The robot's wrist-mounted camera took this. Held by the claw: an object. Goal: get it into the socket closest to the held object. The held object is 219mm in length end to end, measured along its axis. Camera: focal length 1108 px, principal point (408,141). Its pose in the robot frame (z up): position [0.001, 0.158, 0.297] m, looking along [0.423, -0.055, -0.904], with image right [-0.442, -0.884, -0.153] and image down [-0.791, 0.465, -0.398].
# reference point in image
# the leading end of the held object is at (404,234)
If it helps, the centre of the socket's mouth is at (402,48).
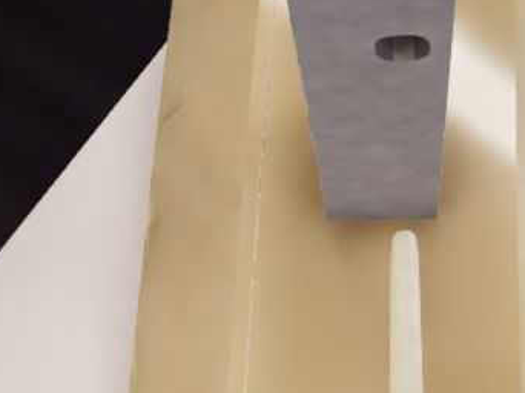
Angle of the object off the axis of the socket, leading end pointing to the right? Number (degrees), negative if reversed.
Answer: 0

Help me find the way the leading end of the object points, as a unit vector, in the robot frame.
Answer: [0.89, -0.38, -0.26]

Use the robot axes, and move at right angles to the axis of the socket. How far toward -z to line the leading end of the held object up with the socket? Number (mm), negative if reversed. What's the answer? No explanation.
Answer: +2

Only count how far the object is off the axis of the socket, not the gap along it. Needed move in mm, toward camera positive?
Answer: -2 mm

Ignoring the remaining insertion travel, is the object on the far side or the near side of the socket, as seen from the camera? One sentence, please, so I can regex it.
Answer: It is on the near side.

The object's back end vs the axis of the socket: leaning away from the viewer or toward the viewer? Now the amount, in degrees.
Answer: 15 degrees toward

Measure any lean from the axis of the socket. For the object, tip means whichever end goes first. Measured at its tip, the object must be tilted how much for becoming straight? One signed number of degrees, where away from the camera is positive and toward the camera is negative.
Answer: -15°

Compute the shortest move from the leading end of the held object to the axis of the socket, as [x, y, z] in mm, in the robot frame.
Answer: [0.1, 0.1, -1.8]

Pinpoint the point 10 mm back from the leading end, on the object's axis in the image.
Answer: (405,299)

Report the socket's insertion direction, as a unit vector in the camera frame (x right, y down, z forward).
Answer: [-0.02, -0.91, 0.41]

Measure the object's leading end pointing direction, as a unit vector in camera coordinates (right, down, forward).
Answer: [-0.01, -0.78, 0.63]

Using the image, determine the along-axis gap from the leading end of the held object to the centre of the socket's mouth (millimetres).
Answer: 29

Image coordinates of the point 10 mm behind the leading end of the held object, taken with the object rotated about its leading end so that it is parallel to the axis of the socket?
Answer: (405,307)

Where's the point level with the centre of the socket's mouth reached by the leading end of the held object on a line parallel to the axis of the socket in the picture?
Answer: (401,42)

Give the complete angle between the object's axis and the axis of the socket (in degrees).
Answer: 15
